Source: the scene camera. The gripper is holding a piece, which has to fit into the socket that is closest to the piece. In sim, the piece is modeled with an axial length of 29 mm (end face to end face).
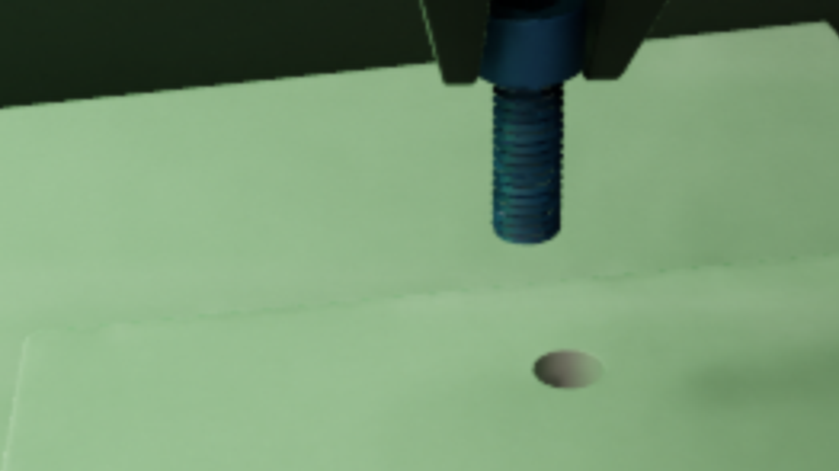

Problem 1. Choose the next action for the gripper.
Move the piece 5 mm to the right and 4 mm away from the viewer. Then push it straight in.
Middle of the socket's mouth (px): (568, 368)
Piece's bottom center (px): (526, 228)
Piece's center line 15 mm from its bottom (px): (526, 114)
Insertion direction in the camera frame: [0.11, 0.81, 0.57]
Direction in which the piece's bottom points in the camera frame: [0.10, 0.82, 0.56]
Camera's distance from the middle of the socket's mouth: 21.3 cm
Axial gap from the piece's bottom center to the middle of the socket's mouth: 23 mm
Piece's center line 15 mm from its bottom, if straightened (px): (526, 115)
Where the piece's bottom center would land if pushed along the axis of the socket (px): (525, 387)
